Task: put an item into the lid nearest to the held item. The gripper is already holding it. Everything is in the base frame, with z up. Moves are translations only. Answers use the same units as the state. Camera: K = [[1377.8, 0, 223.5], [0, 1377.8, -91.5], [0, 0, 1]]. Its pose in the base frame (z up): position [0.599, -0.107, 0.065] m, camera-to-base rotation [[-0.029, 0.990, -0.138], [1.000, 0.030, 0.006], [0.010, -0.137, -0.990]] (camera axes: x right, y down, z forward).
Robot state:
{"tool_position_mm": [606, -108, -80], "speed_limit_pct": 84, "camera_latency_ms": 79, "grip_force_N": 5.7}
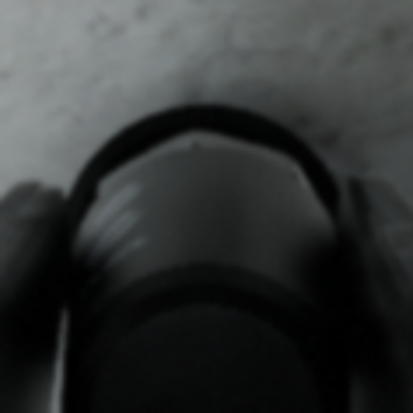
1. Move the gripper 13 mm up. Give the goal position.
[606, -108, -67]

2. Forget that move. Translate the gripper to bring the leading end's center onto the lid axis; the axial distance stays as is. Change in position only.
[1, 0, 0]
